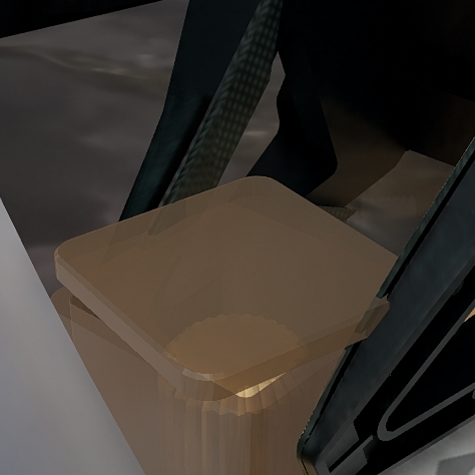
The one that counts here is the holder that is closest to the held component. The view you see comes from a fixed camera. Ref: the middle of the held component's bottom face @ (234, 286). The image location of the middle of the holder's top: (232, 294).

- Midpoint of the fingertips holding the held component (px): (210, 395)
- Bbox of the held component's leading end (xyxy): [45, 190, 441, 411]
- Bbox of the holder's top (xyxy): [36, 195, 435, 422]
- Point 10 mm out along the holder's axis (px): (232, 233)
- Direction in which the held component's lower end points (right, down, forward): [0.07, 0.80, 0.59]
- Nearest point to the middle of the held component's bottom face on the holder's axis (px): (232, 283)
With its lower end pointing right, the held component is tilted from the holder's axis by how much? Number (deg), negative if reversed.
0
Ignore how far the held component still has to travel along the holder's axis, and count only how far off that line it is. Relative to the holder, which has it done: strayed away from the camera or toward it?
toward
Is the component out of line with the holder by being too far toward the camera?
Yes
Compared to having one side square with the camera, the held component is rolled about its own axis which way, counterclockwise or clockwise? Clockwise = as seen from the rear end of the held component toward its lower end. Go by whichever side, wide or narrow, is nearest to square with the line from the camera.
Counterclockwise
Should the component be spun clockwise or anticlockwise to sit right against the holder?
anticlockwise
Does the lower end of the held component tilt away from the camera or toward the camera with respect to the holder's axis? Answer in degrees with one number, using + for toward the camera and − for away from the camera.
0
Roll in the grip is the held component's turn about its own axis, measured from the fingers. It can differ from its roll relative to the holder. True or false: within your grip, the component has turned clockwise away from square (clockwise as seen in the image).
True
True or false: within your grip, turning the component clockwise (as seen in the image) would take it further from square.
True
